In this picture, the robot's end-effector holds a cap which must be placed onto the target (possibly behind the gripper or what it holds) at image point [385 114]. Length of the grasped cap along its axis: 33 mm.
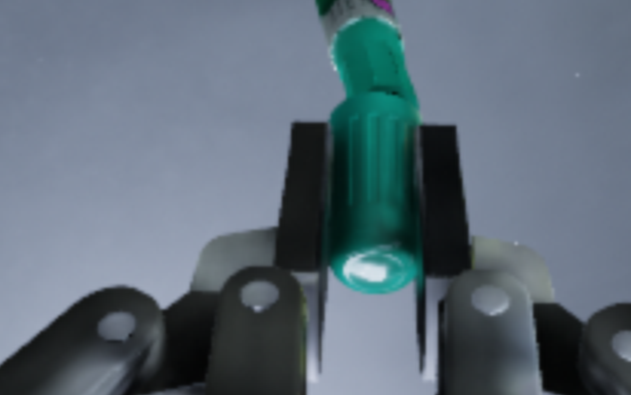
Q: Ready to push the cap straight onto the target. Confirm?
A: Not yet. Tilt the cap's back end 10° to the right and 14° nearer to the camera, pivoting on its leading end. Shift the cap 0.0024 m to the right and 0.0009 m further from the camera. Then push it straight on.
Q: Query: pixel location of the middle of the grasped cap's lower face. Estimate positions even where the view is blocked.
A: (375, 125)
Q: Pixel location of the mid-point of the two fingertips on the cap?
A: (376, 169)
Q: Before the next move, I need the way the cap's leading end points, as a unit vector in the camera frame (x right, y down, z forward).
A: [0.06, -0.59, 0.80]
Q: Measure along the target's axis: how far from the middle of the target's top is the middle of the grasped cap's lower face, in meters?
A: 0.0051 m
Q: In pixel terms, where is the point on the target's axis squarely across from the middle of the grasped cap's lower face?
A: (389, 126)
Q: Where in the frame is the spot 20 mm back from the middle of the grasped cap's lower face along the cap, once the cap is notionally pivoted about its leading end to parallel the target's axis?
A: (390, 181)
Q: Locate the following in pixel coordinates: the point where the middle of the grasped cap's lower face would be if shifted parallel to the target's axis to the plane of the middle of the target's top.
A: (372, 113)
